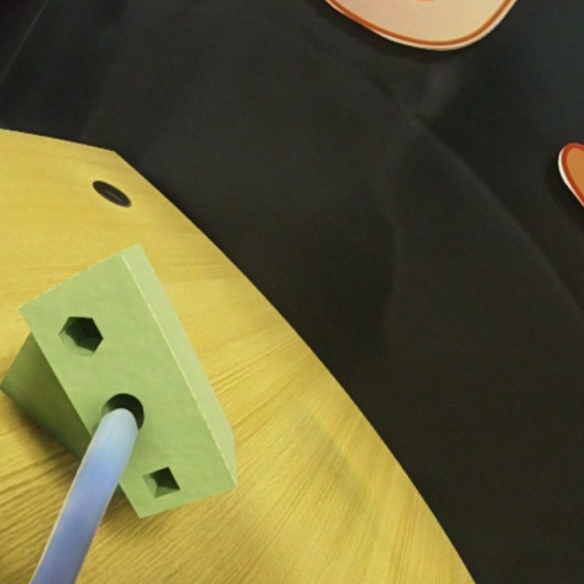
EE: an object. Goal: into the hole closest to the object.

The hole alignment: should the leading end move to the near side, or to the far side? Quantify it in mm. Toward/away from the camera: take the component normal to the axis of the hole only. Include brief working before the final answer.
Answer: Leading end at [121, 421], hole at [123, 414]
Gap along the axis ≈ 1.5 mm
Pushed straight in, it lands at [122, 419]
Its miss has a component of 5.5 px to the far side
Scale that way ≈ 2.29 px/mm
Offset = 5.5 / 2.29 = 2.4 mm
Answer: 2.4 mm to the near side
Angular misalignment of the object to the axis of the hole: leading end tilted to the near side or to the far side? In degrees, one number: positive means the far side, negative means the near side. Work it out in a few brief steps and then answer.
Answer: If it were straight, the object would be seen about 28° from end-on
It's seen about 35° from end-on
Its tail end leans 35 - 28 = 7° to the far side, so its leading end points to the near side
Answer: -7
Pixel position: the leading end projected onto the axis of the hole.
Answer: [122, 415]
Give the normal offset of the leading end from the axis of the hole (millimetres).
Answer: 2.5
